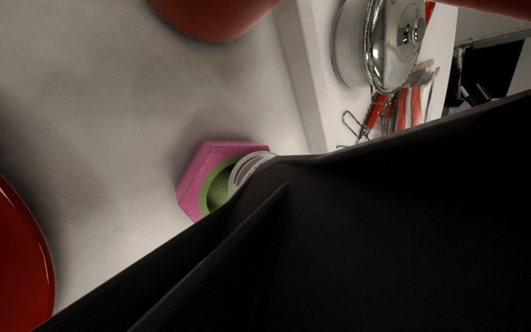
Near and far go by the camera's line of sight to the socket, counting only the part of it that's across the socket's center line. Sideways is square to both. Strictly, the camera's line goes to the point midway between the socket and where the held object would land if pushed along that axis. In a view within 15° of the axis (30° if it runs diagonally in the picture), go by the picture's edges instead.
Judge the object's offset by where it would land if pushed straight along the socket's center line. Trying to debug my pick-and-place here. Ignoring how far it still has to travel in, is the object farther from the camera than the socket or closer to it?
Farther

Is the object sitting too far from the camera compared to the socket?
Yes

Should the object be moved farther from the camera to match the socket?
No

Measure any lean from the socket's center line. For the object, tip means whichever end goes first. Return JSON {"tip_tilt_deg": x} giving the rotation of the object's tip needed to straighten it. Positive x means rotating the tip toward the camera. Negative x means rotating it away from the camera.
{"tip_tilt_deg": 14}

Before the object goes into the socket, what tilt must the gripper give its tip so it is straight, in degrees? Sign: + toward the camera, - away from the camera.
+14°

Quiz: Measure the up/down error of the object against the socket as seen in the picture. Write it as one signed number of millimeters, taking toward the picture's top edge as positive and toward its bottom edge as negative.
+14.3 mm

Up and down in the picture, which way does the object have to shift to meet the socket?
Down

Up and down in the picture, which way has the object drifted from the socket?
Up
